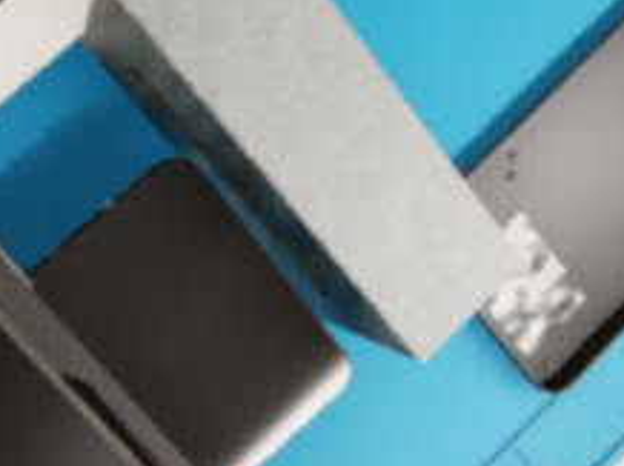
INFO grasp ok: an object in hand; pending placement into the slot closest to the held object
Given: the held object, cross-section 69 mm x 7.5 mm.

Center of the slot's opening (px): (234, 188)
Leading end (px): (272, 263)
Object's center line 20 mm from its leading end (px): (207, 320)
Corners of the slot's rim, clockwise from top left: (133, 64), (334, 300), (321, 295), (129, 70)
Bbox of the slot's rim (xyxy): [129, 64, 334, 300]
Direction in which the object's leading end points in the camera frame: [0.75, -0.65, 0.09]
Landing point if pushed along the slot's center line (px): (288, 248)
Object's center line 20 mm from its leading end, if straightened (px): (210, 322)
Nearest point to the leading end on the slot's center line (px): (218, 203)
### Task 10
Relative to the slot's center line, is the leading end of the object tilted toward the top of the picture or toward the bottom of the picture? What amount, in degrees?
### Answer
2° down
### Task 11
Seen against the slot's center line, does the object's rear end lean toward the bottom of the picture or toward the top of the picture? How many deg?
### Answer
2° up
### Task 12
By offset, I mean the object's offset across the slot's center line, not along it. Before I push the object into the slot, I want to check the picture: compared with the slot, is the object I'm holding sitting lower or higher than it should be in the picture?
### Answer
lower
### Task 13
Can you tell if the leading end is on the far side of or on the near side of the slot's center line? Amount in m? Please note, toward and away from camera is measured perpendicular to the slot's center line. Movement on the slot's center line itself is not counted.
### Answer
Can't tell exactly from this view: somewhere between 0.002 m to the near side and 0.012 m to the far side. I'd look again from closer, or from another side.
